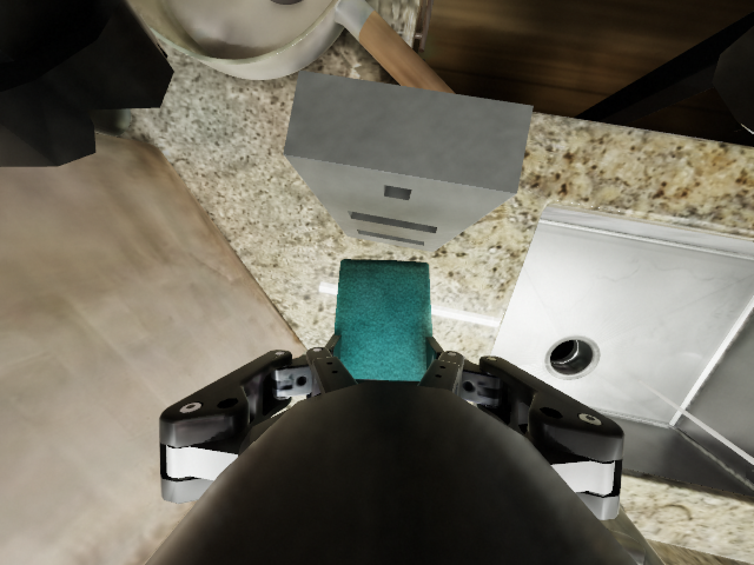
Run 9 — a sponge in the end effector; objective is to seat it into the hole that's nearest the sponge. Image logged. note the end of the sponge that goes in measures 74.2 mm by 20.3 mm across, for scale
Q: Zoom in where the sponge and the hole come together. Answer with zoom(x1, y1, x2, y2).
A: zoom(240, 190, 470, 420)
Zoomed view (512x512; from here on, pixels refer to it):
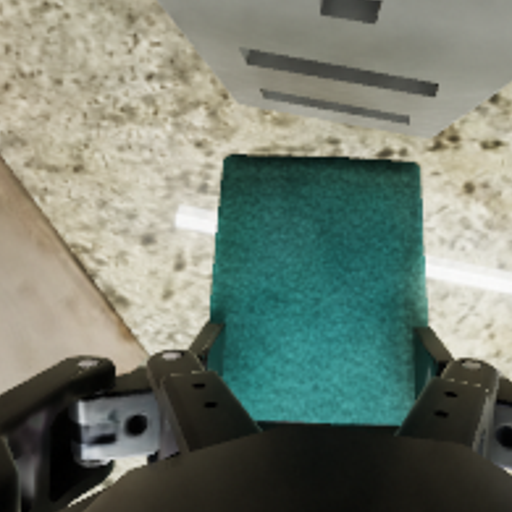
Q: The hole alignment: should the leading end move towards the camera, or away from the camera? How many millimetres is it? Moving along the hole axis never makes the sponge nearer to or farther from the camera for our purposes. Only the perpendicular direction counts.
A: Unclear from this view: probably between 10.0 mm towards and 5.0 mm away. A closer look or another angle would help.
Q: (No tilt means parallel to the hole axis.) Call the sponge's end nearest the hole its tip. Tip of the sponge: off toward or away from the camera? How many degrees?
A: Away, 14.8°
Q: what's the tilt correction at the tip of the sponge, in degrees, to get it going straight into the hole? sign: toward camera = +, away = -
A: +14.8°
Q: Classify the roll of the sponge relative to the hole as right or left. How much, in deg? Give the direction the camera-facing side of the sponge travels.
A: 0.4° right
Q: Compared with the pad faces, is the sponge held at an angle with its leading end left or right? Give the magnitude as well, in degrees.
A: 0.4° left
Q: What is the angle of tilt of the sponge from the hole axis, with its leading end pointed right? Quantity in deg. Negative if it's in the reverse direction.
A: -9.3
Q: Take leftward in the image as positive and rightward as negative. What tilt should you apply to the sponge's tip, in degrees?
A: -9.3°
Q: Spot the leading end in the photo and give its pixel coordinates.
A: (323, 163)
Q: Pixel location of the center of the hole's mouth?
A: (341, 73)
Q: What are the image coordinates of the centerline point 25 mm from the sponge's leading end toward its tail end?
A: (322, 229)
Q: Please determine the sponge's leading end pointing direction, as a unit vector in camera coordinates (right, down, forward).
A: [0.02, -0.96, 0.26]
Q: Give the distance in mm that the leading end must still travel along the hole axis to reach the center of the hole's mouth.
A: 34.1 mm
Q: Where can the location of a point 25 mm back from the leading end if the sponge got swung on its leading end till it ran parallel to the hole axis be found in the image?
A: (311, 229)
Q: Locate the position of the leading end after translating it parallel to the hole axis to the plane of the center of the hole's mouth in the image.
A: (340, 74)
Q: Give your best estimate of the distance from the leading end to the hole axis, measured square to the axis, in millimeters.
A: 0.6
